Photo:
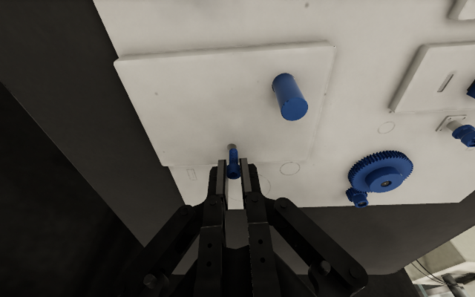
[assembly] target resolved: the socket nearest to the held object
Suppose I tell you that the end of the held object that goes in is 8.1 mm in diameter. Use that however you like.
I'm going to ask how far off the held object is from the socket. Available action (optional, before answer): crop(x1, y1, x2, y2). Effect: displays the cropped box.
crop(180, 100, 280, 200)
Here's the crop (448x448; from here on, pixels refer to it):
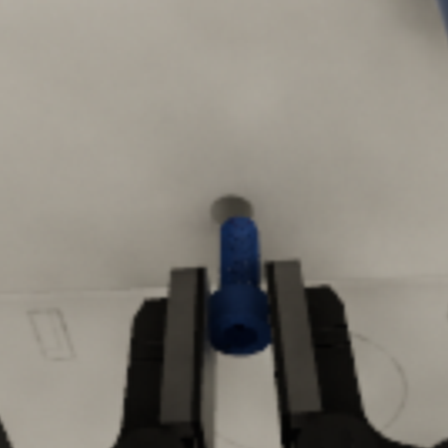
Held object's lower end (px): (239, 230)
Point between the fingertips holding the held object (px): (240, 323)
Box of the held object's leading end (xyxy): [219, 216, 259, 243]
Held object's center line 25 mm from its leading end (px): (239, 323)
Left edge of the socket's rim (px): (210, 211)
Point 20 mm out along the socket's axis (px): (228, 280)
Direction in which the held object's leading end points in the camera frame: [-0.02, -0.70, 0.72]
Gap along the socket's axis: 3.4 mm
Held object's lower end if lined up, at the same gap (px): (231, 222)
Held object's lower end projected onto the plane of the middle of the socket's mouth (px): (239, 219)

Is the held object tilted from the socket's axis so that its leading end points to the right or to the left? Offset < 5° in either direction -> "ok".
ok

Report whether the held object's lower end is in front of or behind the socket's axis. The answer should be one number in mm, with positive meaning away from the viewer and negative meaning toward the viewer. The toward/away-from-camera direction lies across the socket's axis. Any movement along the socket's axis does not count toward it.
2.1
